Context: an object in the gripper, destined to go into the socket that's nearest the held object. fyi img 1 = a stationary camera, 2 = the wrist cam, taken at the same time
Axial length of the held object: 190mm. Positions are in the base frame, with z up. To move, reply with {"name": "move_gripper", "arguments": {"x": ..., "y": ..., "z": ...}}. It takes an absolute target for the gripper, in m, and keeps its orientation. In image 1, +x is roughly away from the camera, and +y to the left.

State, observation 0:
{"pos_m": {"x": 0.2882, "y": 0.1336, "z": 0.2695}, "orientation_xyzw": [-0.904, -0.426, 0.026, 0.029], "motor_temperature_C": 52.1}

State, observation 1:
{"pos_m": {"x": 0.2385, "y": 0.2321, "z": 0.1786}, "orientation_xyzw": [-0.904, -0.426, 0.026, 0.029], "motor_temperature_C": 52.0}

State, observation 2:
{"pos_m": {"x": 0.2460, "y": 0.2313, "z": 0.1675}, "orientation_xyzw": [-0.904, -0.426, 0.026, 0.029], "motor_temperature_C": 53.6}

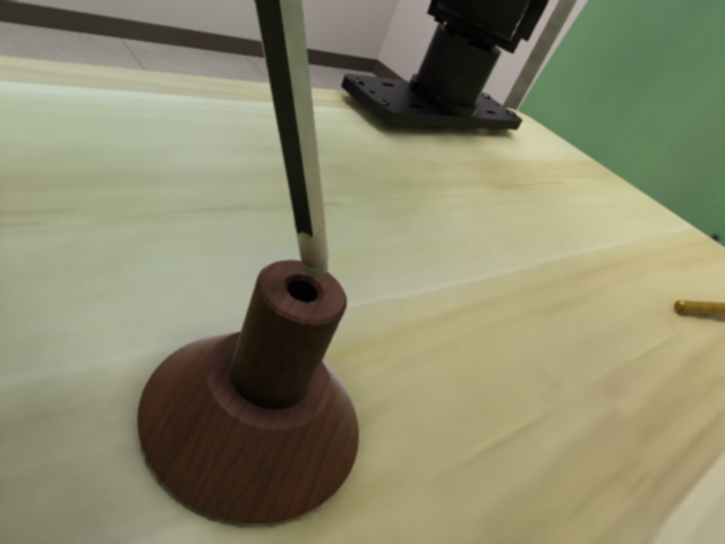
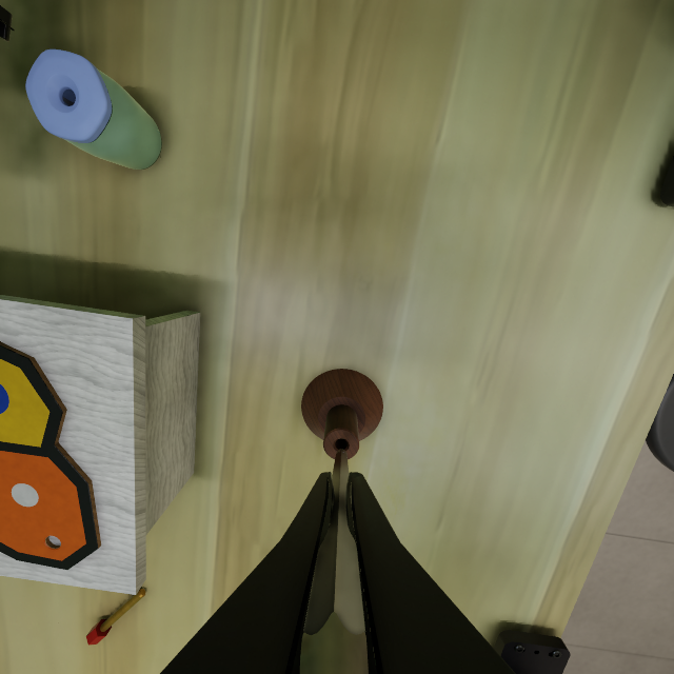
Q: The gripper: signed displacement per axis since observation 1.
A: {"x": 0.0075, "y": -0.0008, "z": -0.0111}
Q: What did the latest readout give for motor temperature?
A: 53.6 C
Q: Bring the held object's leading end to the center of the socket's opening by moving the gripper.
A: {"name": "move_gripper", "arguments": {"x": 0.2436, "y": 0.2329, "z": 0.1619}}
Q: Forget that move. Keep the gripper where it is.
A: {"name": "move_gripper", "arguments": {"x": 0.2460, "y": 0.2313, "z": 0.1675}}
